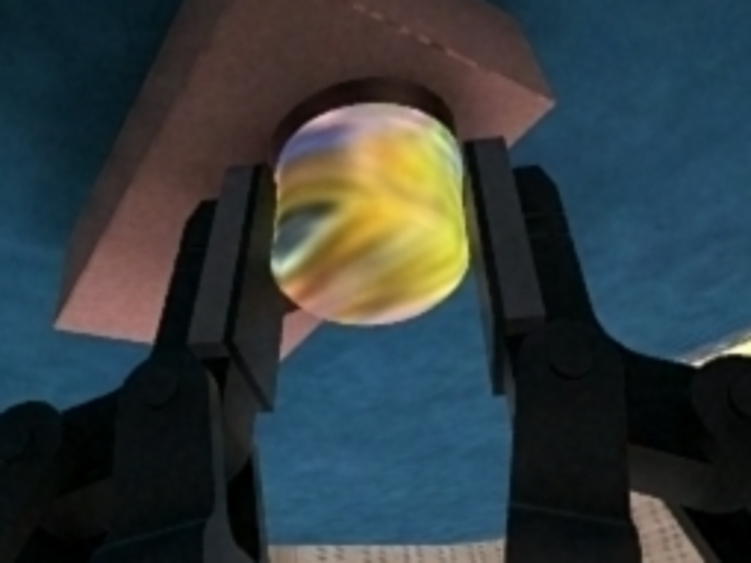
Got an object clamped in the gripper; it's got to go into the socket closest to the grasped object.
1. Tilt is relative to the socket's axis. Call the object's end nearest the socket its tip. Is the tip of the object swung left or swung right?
It's swung right.

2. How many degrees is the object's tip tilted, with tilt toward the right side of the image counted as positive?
7°

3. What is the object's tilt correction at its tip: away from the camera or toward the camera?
The tip needs 5° toward the camera.

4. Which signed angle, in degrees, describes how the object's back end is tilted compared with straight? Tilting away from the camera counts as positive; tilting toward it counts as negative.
-5°
